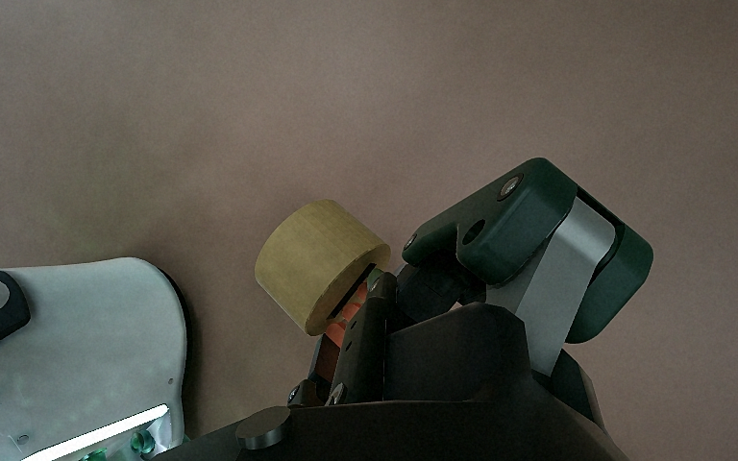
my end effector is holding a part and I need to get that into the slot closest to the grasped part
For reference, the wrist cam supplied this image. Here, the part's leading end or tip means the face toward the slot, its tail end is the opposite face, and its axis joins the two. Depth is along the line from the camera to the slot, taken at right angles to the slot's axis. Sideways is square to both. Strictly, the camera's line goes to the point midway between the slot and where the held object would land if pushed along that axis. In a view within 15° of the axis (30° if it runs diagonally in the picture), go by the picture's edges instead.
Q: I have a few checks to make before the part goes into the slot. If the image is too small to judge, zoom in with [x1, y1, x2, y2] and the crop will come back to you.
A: [260, 230, 410, 380]
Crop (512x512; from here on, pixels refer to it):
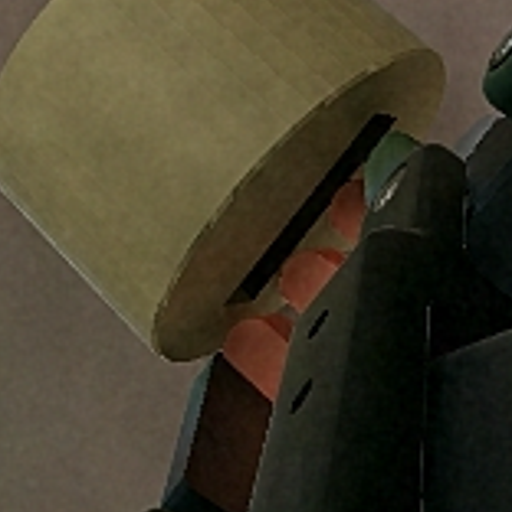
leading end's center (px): [293, 258]
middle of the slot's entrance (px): [311, 210]
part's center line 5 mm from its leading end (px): [320, 283]
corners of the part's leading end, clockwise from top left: [351, 171], [370, 173], [239, 340], [214, 345]
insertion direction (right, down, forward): [-0.72, -0.60, 0.36]
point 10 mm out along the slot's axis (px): [364, 259]
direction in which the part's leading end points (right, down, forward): [-0.72, -0.59, 0.36]
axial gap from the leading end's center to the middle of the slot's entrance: 2.7 mm
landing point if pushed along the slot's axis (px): [280, 245]
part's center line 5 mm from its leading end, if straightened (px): [319, 283]
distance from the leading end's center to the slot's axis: 6.4 mm
